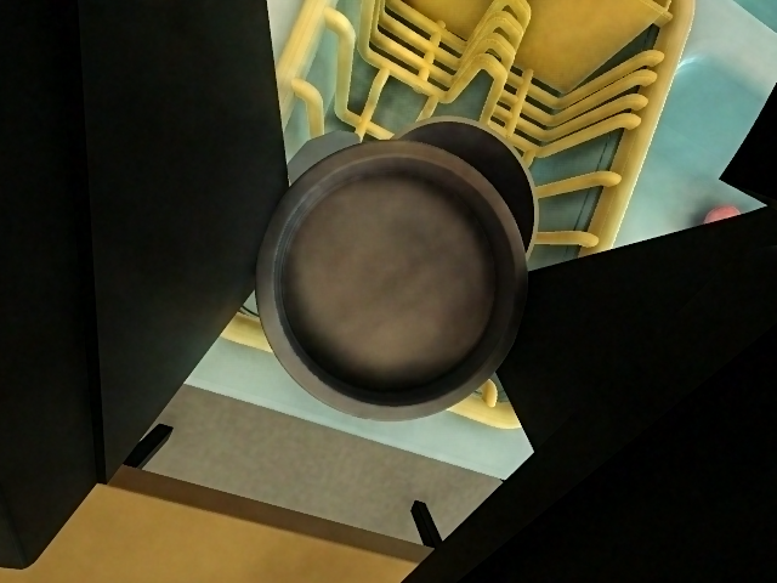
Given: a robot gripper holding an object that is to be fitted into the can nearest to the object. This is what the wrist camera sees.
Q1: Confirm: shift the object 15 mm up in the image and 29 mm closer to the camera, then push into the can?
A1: No. That move goes the wrong way. Shift the object 15 mm up in the image and 29 mm farther from the camera. Then slide it straight in.
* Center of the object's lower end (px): (395, 282)
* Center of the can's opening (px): (453, 214)
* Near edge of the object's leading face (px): (283, 315)
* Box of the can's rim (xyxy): [364, 123, 532, 303]
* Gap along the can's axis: 19 mm
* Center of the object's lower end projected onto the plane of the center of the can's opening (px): (382, 281)
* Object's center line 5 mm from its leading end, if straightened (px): (400, 283)
